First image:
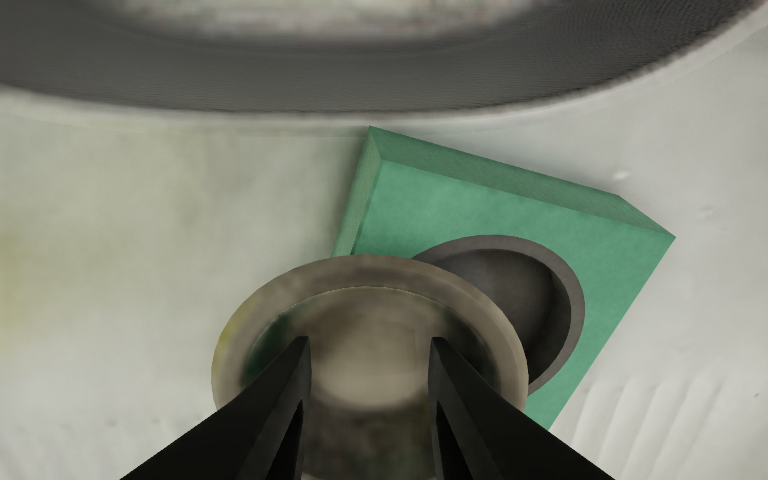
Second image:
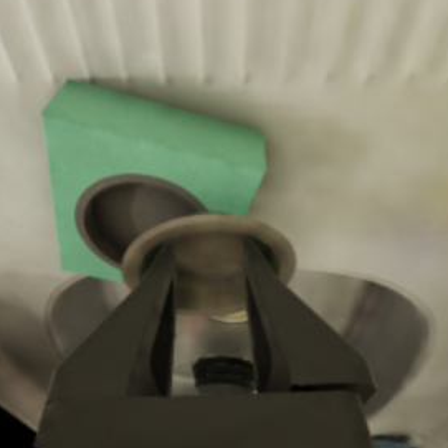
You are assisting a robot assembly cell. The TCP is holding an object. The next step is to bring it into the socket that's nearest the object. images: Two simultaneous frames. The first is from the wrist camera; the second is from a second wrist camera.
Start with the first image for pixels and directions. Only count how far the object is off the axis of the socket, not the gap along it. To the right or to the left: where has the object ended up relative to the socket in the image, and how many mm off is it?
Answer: To the left, 26.0 mm
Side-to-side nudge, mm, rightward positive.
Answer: 26.0 mm
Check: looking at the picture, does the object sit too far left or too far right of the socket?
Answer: Too far left
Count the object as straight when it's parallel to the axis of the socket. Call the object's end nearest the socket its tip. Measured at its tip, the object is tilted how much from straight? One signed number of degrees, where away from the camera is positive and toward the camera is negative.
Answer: +6°
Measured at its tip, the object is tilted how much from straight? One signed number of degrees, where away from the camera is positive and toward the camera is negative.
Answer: +6°
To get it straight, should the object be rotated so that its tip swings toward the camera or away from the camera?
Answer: Toward the camera
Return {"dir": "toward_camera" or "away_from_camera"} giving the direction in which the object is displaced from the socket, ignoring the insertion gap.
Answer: {"dir": "toward_camera"}
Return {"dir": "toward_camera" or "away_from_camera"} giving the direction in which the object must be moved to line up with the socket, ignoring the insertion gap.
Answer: {"dir": "away_from_camera"}
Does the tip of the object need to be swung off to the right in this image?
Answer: No.
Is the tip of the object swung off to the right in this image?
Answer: Yes.
